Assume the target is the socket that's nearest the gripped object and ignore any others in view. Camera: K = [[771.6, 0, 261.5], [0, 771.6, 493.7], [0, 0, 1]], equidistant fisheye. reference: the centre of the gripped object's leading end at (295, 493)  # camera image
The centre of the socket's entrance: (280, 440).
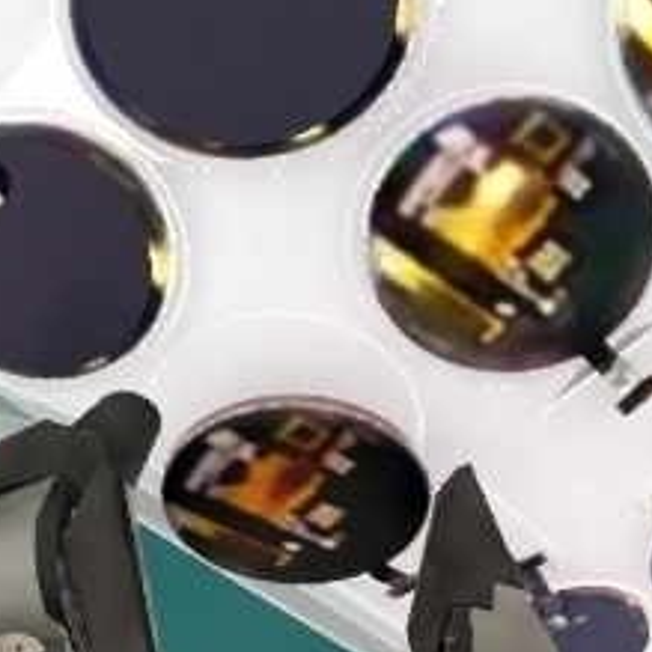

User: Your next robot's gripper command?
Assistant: Tilt the gripped object's tail end 6° toward the viewer, pivoting on its leading end. Shift the gripped object 3 mm to the left and 6 mm toward the viewer. Then push it straight in.

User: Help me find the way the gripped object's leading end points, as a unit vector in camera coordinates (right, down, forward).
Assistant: [0.05, -0.74, 0.66]

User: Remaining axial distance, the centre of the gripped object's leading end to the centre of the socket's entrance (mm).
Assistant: 7 mm

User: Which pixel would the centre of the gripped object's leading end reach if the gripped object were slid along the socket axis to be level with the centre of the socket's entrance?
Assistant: (296, 468)

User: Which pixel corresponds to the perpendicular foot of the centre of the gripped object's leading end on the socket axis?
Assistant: (278, 466)
